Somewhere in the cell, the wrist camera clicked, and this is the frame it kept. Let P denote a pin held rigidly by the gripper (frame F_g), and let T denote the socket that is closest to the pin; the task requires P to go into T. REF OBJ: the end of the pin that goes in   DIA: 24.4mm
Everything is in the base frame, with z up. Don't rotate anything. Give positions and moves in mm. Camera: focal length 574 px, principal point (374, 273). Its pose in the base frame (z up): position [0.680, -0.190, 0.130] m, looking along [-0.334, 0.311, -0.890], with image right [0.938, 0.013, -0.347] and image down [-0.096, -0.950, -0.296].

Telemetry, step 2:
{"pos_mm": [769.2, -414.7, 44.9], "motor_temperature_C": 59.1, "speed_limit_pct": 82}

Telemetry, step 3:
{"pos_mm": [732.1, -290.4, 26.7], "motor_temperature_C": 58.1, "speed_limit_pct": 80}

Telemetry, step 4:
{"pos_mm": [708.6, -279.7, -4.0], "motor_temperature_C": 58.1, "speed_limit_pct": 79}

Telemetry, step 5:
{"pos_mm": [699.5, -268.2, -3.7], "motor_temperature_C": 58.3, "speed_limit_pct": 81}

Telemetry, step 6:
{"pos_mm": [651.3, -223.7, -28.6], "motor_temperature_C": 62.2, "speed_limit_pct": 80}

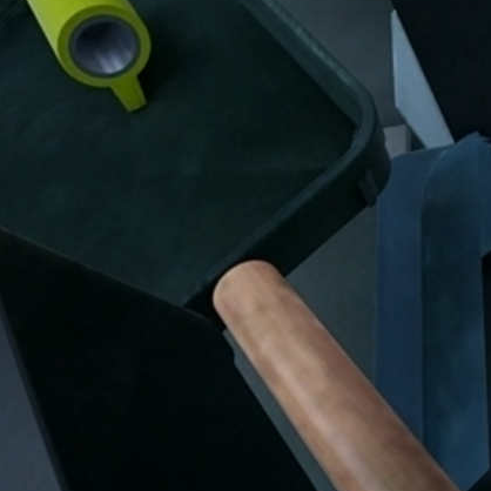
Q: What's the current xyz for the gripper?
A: [651.3, -223.7, -28.6]

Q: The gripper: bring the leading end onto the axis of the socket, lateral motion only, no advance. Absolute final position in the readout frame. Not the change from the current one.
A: [653.1, -222.4, -27.7]

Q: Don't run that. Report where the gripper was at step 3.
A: [732.1, -290.4, 26.7]
